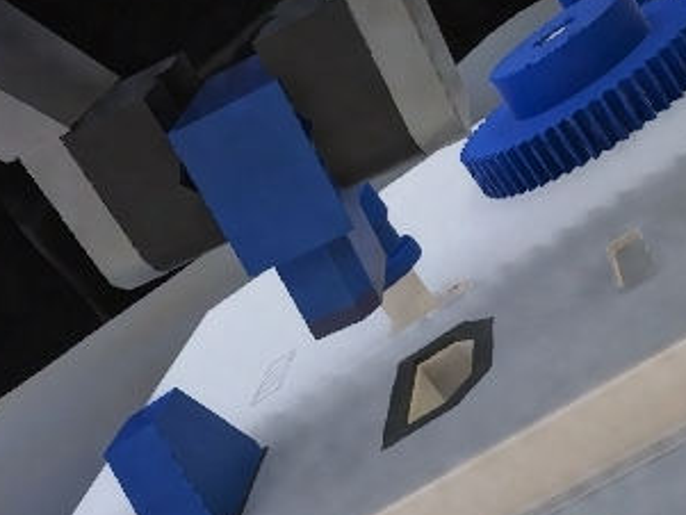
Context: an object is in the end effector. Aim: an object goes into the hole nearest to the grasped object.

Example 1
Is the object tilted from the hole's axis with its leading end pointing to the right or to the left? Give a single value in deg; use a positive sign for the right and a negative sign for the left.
-9
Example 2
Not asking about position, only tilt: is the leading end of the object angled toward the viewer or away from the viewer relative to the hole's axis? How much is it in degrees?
9 degrees away
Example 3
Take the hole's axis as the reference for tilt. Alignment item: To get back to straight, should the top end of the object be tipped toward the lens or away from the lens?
The top end should be tipped 9° away from the lens.
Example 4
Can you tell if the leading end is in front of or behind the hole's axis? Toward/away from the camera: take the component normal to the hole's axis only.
In front
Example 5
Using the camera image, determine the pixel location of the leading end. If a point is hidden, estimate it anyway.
[353, 293]
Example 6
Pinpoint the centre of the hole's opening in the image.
[439, 372]
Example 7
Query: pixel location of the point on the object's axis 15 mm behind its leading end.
[290, 179]
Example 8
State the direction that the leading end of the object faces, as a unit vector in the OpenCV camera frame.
[0.43, 0.78, 0.46]
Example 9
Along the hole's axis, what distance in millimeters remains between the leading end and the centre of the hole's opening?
16.0 mm
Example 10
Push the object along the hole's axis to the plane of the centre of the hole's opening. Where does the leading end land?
[434, 396]
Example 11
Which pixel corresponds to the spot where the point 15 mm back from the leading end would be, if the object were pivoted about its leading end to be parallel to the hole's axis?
[270, 188]
